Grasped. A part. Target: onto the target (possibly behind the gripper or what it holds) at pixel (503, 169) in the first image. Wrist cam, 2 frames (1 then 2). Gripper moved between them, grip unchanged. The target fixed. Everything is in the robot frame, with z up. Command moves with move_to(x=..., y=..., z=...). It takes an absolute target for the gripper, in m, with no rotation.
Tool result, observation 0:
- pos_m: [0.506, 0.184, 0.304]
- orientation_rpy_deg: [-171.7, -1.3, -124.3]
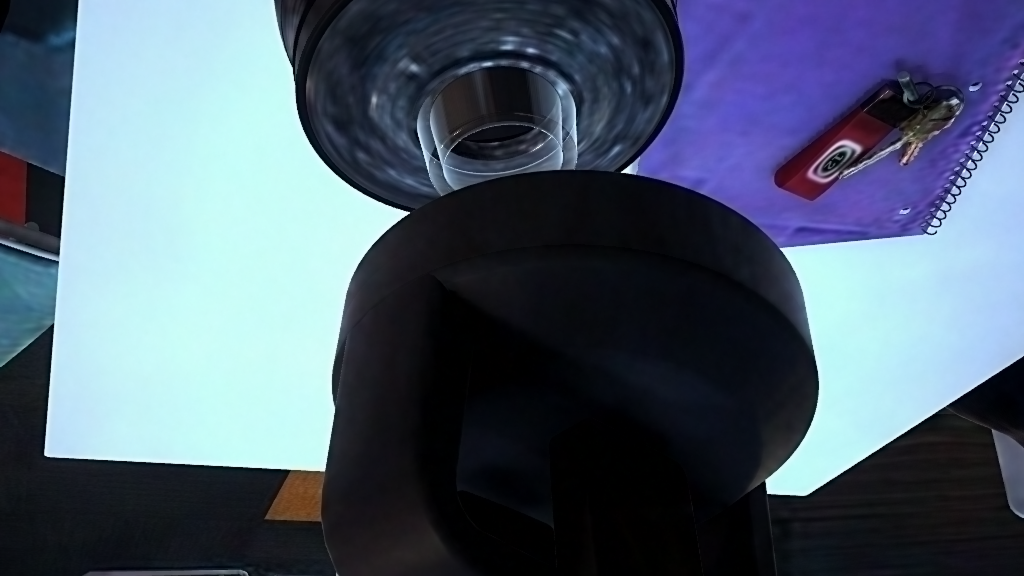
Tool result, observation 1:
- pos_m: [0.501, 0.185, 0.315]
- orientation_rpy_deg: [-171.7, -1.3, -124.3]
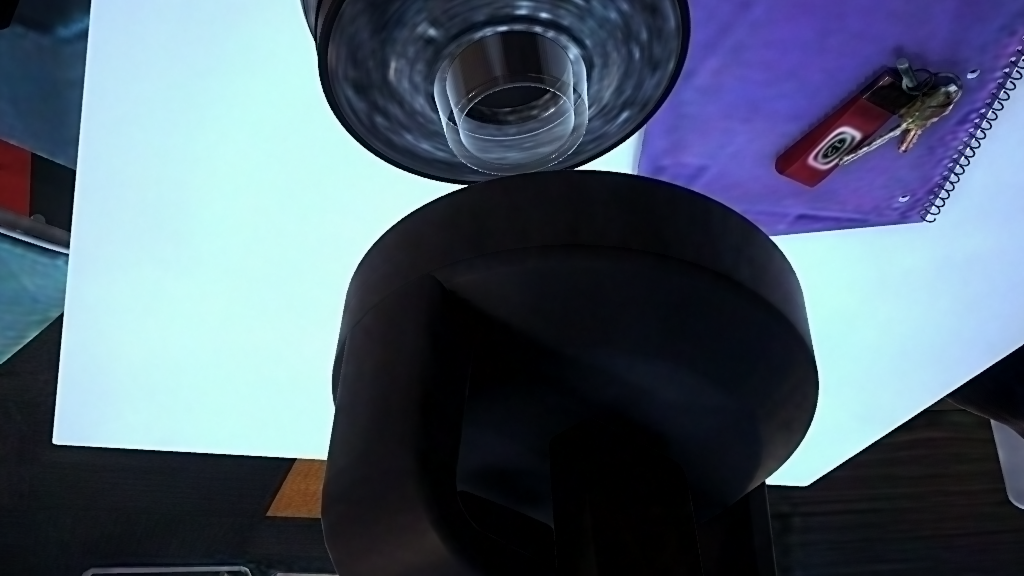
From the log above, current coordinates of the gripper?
[0.501, 0.185, 0.315]
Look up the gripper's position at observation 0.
[0.506, 0.184, 0.304]
